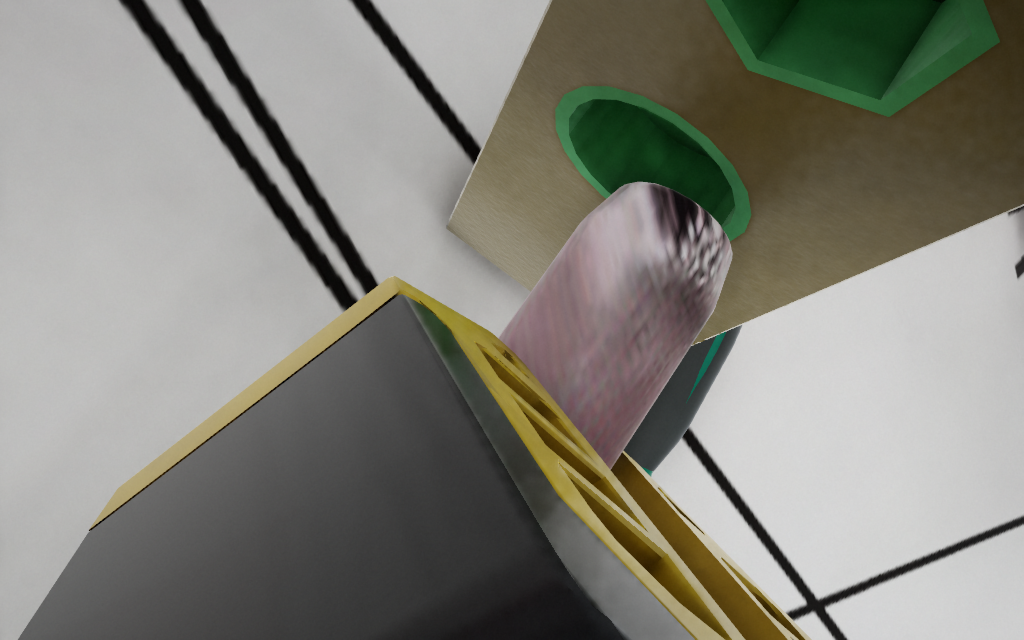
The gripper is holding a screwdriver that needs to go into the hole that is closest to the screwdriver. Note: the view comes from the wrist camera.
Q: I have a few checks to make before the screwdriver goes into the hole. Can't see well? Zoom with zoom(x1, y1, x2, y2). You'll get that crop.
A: zoom(440, 0, 950, 510)
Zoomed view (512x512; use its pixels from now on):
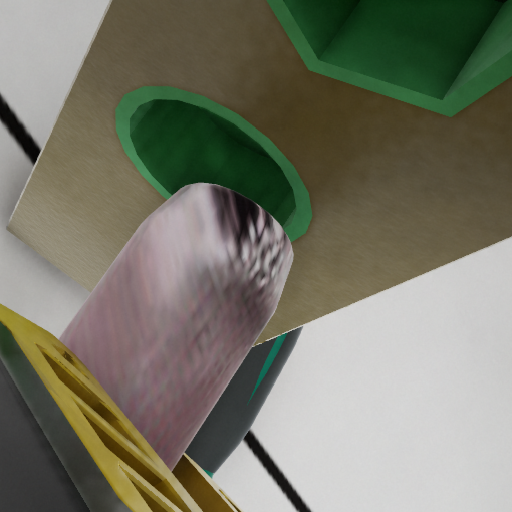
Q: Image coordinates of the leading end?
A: [241, 216]
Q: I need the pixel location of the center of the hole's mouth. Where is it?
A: [209, 170]
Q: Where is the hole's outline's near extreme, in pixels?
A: [237, 126]
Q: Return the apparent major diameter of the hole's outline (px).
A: 193 px
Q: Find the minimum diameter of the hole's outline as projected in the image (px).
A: 94 px
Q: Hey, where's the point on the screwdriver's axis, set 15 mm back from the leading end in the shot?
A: [176, 313]
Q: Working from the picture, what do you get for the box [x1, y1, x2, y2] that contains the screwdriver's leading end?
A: [187, 172, 298, 257]
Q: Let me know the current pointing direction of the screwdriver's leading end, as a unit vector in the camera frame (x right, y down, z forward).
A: [0.56, -0.79, 0.25]
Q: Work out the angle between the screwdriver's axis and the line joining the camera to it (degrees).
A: 65 deg
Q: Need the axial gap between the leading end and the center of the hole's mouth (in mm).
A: 4 mm
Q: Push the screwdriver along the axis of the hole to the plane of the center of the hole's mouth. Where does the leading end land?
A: [257, 194]
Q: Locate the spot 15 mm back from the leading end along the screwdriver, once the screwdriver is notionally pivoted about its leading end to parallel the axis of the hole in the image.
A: [176, 312]
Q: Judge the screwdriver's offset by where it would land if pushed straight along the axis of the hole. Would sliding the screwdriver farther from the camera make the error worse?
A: No
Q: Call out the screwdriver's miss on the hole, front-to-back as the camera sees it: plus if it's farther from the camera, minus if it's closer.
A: -2 mm
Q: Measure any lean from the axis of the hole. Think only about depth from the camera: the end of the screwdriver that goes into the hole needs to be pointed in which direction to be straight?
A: Away from the camera
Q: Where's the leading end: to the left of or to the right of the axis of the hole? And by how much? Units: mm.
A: Right, 7 mm
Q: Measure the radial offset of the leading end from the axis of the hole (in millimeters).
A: 7 mm
